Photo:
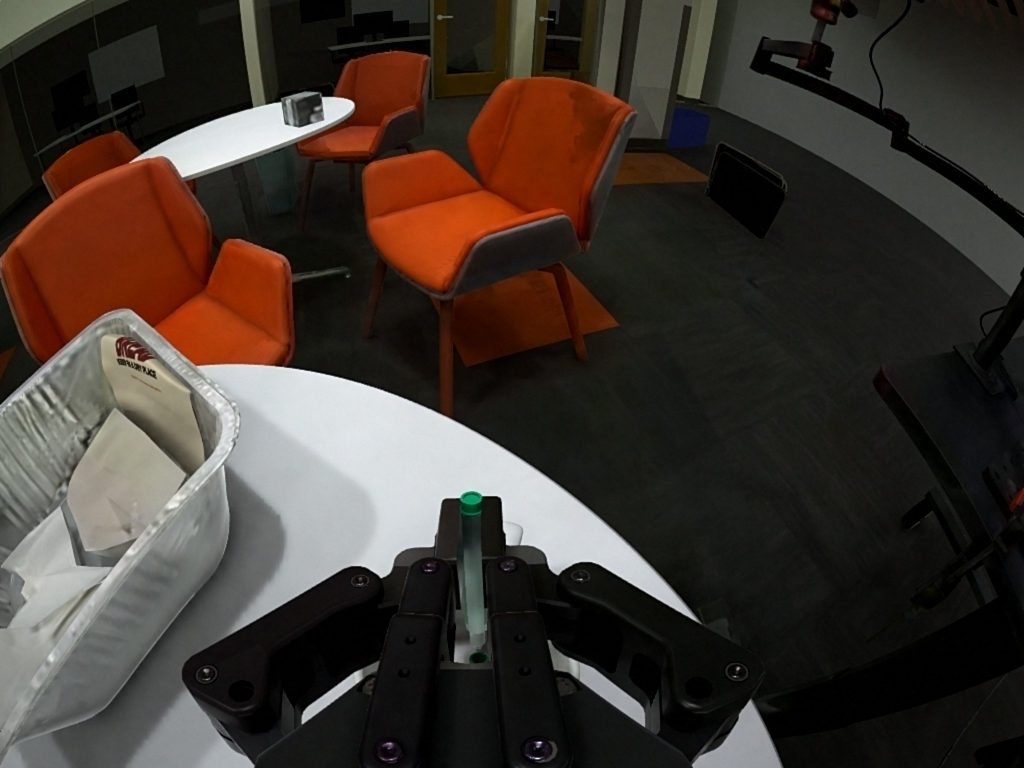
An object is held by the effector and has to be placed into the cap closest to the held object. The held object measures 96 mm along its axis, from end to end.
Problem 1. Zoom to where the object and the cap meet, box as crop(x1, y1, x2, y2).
crop(440, 590, 540, 690)
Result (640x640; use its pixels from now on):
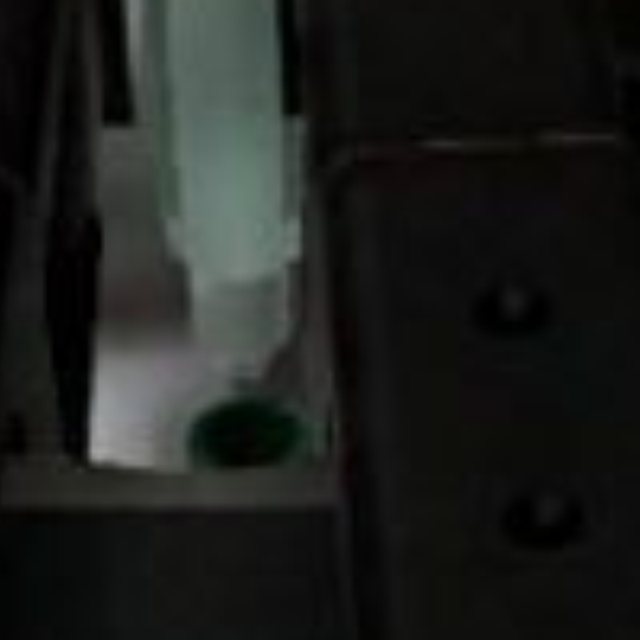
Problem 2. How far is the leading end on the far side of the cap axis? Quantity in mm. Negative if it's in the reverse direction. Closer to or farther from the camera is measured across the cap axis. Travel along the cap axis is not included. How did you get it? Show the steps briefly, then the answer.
Leading end at (245, 386), cap at (250, 439)
Gap along the axis ≈ 9.1 mm
Pushed straight in, it lands at (248, 459)
Its miss has a component of 20.1 px closer to the camera
Scale that way ≈ 9.26 px/mm
Offset = 20.1 / 9.26 = 2.2 mm
So: -2.2
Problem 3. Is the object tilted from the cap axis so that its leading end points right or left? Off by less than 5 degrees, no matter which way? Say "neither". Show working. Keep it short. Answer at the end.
Leading end at (245, 386)
30 mm back along its center line: (231, 156)
If it were straight, that would be at (232, 112)
The difference has a component of 2.6 px left
At about 14.49 px/mm, that's 2.6 / 14.49 = 0.2 mm
Its tail end leans asin(0.2 / 30) = 0° that way
So: neither
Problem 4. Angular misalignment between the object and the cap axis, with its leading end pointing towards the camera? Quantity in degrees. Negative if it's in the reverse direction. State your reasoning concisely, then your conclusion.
If it were straight, the object would be seen about 41° from end-on
It's seen about 33° from end-on
Its tail end leans 41 - 33 = 8° closer to the camera, so its leading end points farther from the camera
So: -8
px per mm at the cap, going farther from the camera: 9.2
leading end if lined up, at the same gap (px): (247, 366)
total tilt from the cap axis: 8 degrees
